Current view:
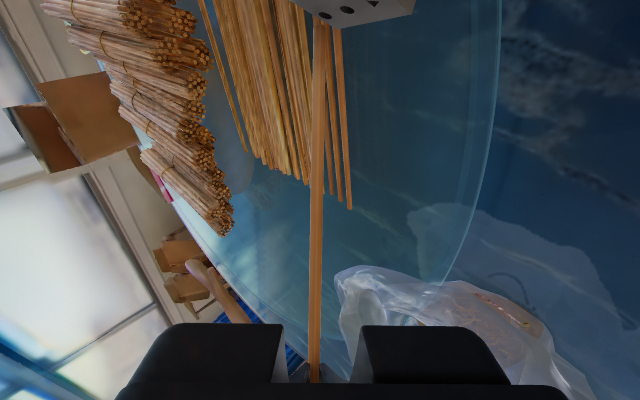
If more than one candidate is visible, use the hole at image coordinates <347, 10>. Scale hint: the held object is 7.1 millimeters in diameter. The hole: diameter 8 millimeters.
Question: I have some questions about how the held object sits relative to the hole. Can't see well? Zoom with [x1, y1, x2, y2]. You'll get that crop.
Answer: [280, 0, 380, 100]
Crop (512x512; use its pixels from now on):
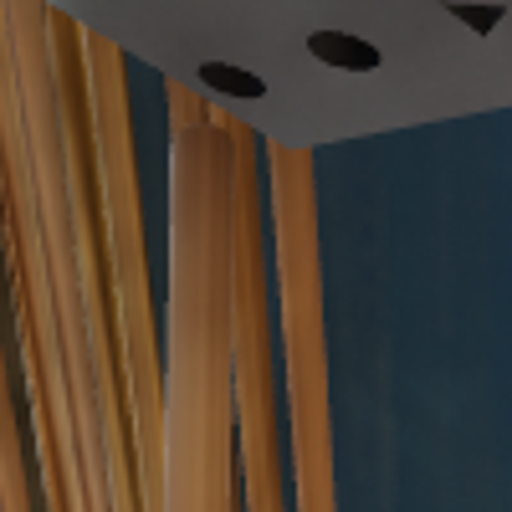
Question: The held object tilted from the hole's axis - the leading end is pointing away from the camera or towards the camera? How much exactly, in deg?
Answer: away, 19°
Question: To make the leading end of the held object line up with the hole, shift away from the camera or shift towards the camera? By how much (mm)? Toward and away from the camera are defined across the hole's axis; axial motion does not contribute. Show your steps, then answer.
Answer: Leading end at (203, 143), hole at (343, 51)
Gap along the axis ≈ 8.8 mm
Pushed straight in, it lands at (222, 58)
Its miss has a component of 41.6 px away from the camera
Scale that way ≈ 4.08 px/mm
Offset = 41.6 / 4.08 = 10.2 mm
Answer: towards, 10.2 mm
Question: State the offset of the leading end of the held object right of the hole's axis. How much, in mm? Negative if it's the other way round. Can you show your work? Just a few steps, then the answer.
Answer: Leading end at (203, 143), hole at (343, 51)
Gap along the axis ≈ 8.8 mm
Pushed straight in, it lands at (222, 58)
Its miss has a component of 116.3 px left
Scale that way ≈ 9.43 px/mm
Offset = 116.3 / 9.43 = 12.3 mm
Answer: -12.3
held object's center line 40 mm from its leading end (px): (197, 484)
